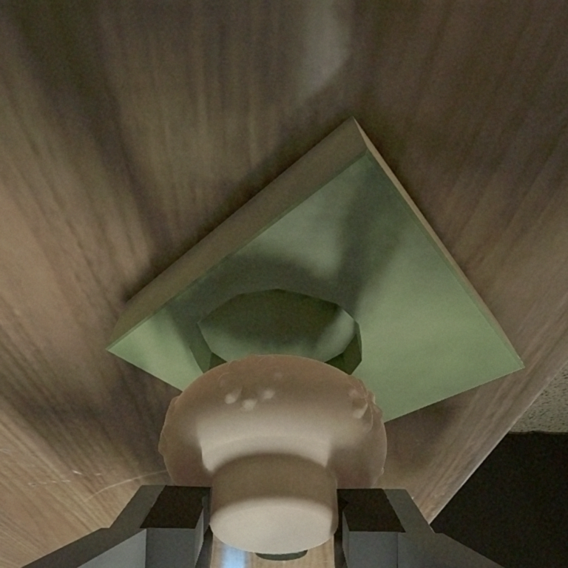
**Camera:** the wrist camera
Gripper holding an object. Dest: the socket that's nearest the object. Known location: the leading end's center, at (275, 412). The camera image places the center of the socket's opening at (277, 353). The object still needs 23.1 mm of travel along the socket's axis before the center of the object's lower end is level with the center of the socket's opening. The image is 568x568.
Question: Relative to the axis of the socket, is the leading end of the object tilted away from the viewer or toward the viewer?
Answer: away
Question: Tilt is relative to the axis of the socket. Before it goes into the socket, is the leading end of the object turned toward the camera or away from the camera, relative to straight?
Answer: away
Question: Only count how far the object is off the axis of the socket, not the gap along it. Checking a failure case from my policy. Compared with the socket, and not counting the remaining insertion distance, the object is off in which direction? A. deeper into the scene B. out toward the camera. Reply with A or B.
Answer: B
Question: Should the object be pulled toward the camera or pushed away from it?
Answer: pushed
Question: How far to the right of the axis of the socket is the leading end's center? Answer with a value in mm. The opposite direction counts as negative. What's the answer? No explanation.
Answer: -0.3
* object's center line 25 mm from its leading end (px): (274, 520)
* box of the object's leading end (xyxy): [184, 350, 366, 459]
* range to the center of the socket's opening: 11.8 cm
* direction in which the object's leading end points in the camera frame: [-0.01, -0.59, 0.81]
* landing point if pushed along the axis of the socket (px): (276, 342)
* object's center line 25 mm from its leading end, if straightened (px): (274, 524)
